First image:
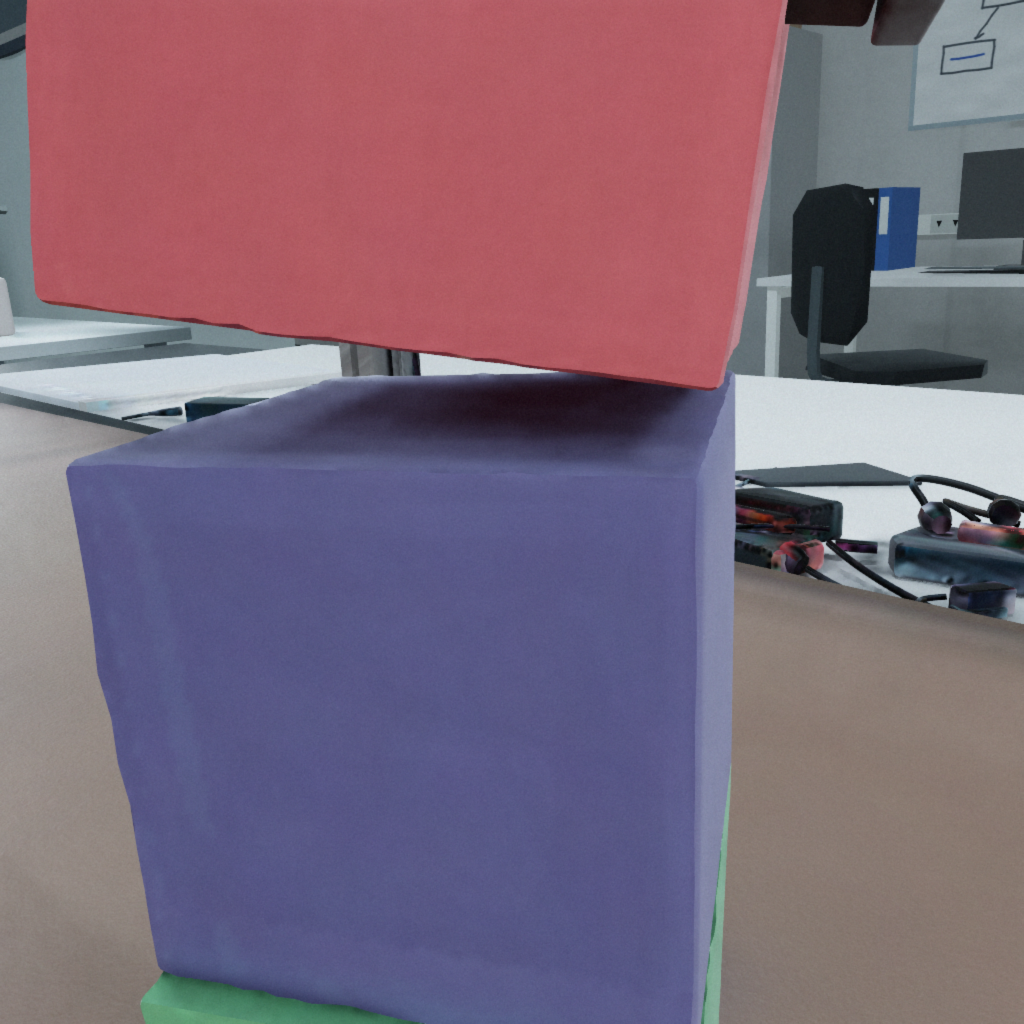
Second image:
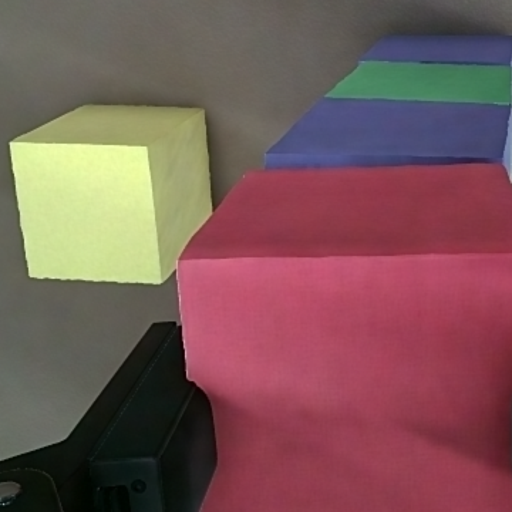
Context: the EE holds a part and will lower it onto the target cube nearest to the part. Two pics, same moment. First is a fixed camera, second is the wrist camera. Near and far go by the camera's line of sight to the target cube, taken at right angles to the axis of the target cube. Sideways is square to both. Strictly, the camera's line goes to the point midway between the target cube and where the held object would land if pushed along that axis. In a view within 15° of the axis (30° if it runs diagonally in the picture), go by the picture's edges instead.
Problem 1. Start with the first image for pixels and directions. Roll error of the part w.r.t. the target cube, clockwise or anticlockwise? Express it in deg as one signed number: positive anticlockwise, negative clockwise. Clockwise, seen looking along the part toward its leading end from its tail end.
+1
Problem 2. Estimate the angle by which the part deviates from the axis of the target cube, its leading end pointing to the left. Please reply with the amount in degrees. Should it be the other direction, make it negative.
+9
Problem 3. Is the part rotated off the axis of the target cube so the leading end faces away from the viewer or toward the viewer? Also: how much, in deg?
toward, 1 degree
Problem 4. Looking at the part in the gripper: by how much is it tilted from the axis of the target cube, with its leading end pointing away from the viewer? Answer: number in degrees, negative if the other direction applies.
-1
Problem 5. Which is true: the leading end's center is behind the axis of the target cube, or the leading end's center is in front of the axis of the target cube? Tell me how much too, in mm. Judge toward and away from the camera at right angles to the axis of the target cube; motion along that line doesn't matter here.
in front, 0.2 mm
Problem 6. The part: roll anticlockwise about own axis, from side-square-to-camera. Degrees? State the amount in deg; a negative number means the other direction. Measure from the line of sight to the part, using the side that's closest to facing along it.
-17
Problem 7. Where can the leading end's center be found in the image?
(456, 333)
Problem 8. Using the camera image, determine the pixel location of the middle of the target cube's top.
(459, 405)
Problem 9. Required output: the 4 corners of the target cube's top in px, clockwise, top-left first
(52, 462), (335, 370), (738, 367), (704, 476)
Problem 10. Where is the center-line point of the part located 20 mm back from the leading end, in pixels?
(473, 142)
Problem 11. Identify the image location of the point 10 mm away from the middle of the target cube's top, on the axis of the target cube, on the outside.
(453, 316)
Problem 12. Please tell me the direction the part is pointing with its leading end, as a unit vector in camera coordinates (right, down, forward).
[-0.11, 0.96, 0.25]
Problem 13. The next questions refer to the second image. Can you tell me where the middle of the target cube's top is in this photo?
(384, 270)
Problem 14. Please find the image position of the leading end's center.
(379, 286)
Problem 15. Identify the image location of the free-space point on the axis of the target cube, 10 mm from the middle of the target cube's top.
(376, 289)
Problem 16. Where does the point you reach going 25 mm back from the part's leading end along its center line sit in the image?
(373, 334)
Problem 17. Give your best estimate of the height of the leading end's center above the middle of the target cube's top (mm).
8.1 mm
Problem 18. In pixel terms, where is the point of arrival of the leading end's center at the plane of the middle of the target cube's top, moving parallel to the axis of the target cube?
(384, 270)
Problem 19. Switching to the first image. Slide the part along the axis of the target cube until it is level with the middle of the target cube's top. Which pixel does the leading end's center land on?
(460, 406)
